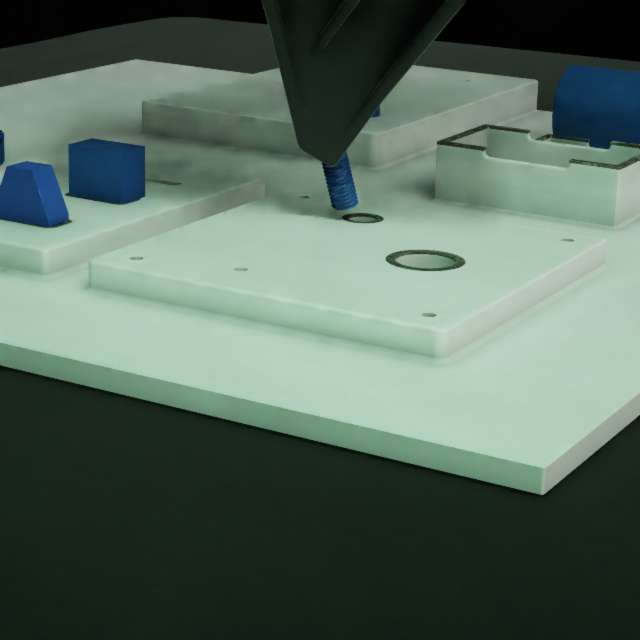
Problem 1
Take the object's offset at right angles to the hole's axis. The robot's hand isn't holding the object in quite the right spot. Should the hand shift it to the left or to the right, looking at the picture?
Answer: It should shift it to the right.
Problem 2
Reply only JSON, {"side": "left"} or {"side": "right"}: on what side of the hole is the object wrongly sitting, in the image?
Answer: {"side": "left"}
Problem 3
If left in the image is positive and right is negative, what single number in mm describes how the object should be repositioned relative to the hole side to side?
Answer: -5.5 mm
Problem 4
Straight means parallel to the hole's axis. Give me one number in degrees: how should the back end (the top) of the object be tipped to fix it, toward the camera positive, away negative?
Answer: -13.1°
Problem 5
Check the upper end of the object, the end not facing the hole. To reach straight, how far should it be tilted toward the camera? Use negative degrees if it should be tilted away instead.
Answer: -13.1°
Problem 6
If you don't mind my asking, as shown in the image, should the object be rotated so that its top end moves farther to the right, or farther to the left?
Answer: Its top end should move 14.1° farther to the right.
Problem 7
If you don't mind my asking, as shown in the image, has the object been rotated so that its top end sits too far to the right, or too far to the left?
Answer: Its top end sits 14.1° too far to the left.
